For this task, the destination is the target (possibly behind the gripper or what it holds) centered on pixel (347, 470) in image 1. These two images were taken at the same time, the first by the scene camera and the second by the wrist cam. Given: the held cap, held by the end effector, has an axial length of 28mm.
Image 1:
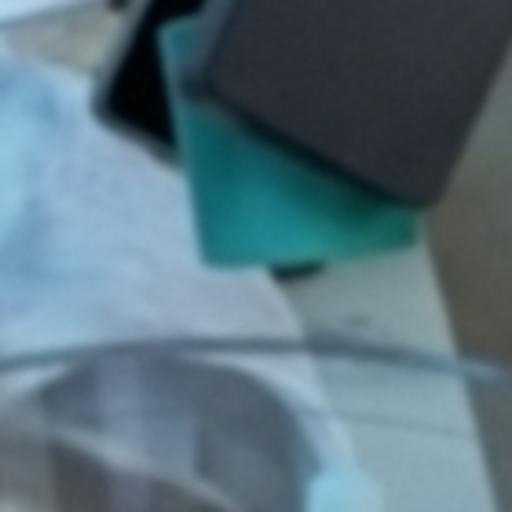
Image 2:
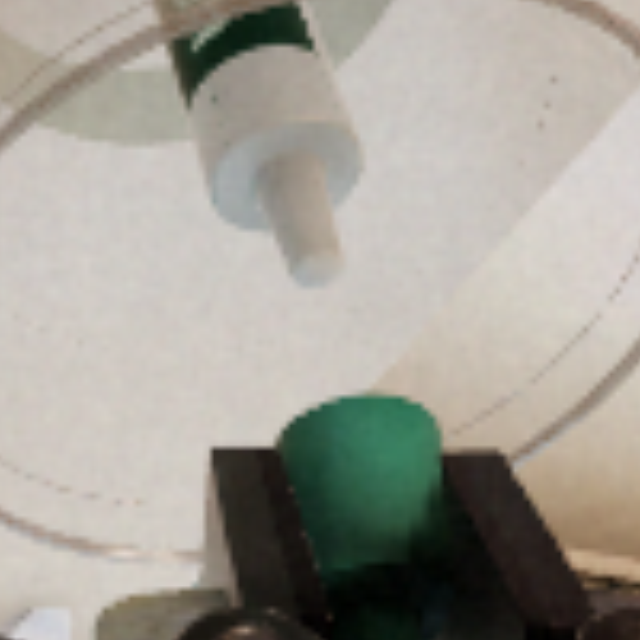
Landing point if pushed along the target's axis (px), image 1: [305, 470]
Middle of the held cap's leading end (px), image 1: [312, 258]
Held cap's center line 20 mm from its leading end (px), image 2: [364, 610]
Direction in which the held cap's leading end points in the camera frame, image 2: [0.02, -0.85, 0.53]
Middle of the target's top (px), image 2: [321, 279]
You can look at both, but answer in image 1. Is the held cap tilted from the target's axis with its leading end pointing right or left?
Right
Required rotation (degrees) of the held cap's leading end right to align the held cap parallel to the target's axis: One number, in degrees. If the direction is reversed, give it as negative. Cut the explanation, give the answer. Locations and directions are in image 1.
-9
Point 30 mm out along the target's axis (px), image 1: [360, 132]
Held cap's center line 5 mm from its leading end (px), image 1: [304, 199]
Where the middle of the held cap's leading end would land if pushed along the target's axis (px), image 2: [308, 303]
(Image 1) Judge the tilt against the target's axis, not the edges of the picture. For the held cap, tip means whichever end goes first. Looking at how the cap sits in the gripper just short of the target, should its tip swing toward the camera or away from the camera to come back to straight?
Its tip should swing 10° away from the camera.
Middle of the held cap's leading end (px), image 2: [355, 439]
